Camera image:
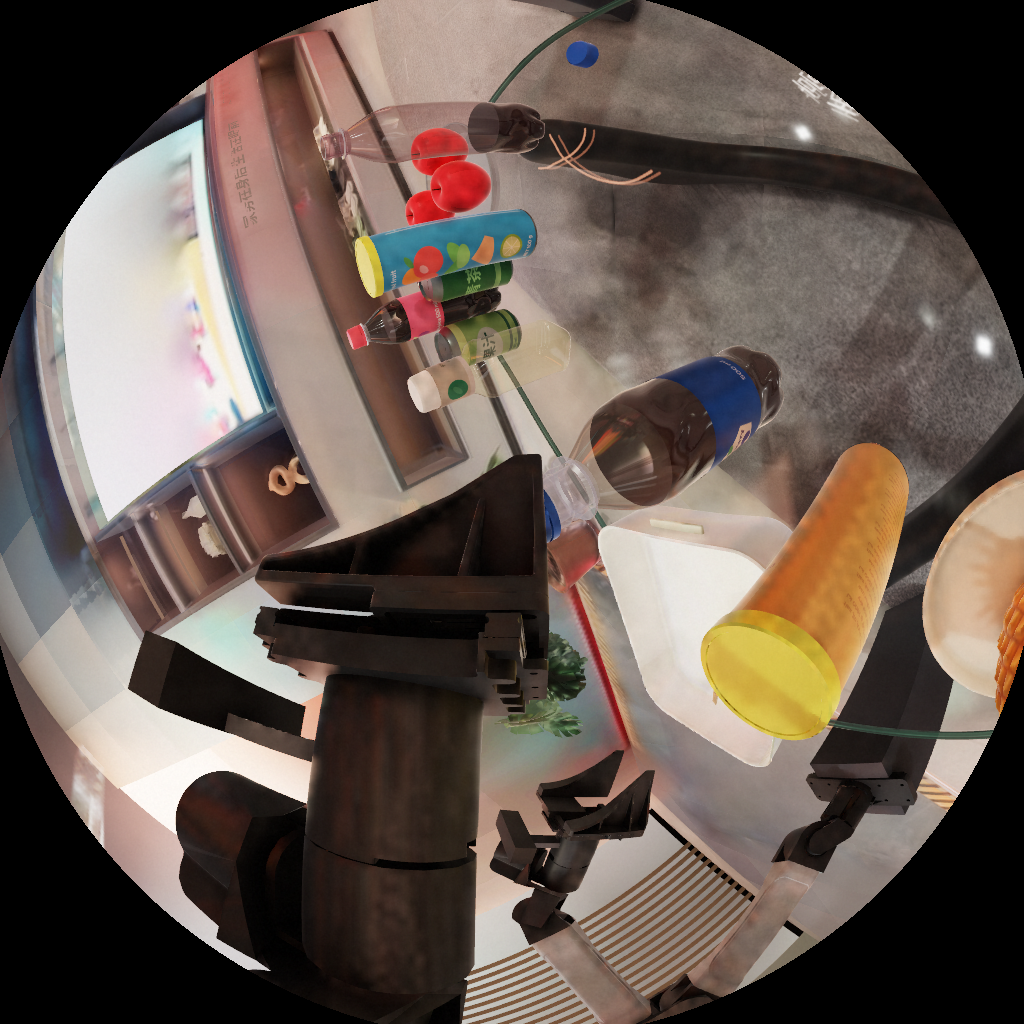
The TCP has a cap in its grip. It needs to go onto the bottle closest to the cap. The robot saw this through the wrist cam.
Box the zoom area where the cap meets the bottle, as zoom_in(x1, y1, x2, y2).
zoom_in(490, 470, 600, 580)
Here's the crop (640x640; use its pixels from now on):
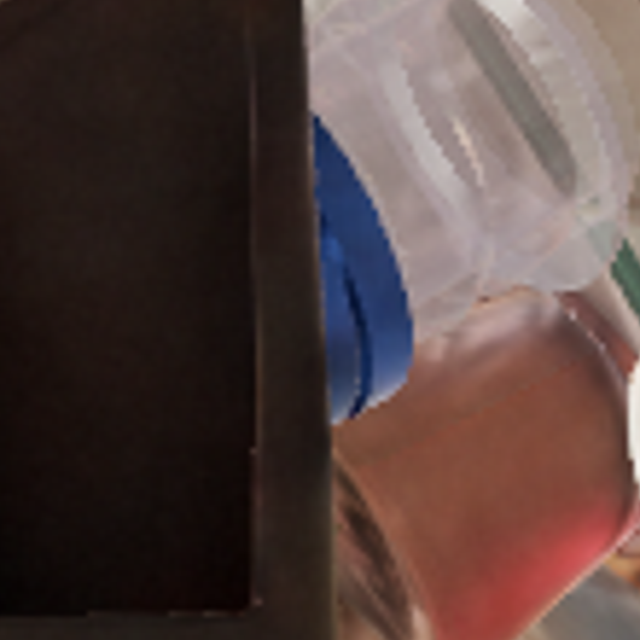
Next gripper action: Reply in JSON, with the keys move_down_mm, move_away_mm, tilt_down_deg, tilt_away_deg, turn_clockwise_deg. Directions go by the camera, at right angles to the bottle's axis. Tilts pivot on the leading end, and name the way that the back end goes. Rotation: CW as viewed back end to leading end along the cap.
{"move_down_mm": 0.1, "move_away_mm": 0.2, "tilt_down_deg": 1, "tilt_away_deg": 0, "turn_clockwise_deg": 0}
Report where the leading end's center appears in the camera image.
(289, 221)
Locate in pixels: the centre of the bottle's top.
(310, 210)
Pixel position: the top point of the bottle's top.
(227, 68)
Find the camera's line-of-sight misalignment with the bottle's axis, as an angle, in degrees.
67 degrees
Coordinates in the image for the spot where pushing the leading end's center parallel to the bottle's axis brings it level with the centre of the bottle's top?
(310, 209)
